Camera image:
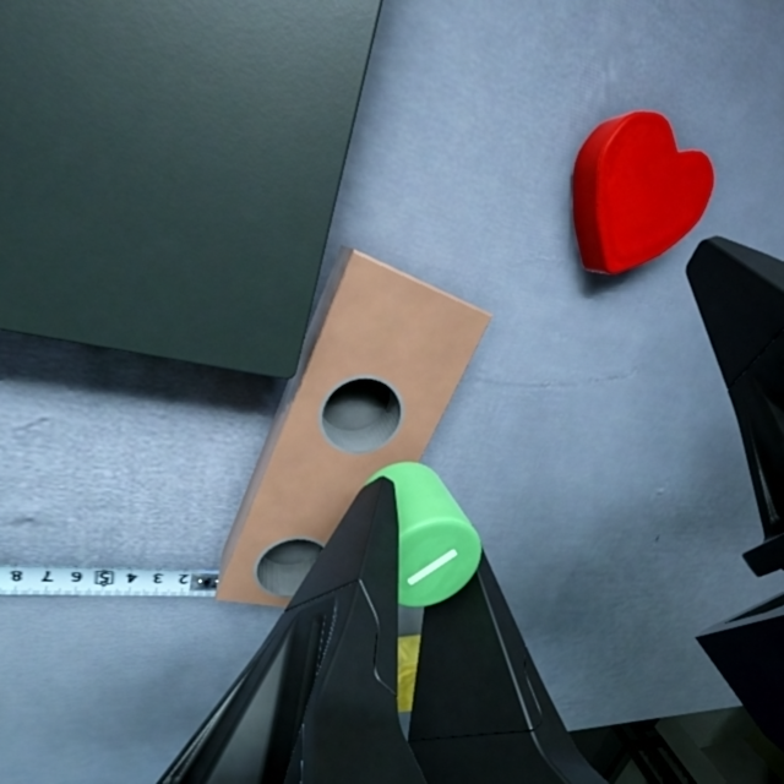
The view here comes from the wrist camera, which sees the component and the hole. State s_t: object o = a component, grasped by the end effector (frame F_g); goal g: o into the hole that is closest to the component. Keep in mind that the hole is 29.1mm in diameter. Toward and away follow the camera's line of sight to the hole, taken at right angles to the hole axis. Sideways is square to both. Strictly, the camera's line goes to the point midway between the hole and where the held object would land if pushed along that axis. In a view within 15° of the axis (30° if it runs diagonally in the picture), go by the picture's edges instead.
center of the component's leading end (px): (399, 499)
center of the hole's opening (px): (362, 416)
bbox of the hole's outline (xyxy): [322, 378, 400, 451]
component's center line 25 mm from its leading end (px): (427, 557)
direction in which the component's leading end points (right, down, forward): [-0.28, -0.36, 0.89]
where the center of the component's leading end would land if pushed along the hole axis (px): (377, 451)
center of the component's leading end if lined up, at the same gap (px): (382, 459)
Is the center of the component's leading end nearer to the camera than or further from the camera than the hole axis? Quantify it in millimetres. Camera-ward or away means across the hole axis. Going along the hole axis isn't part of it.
further, 16 mm
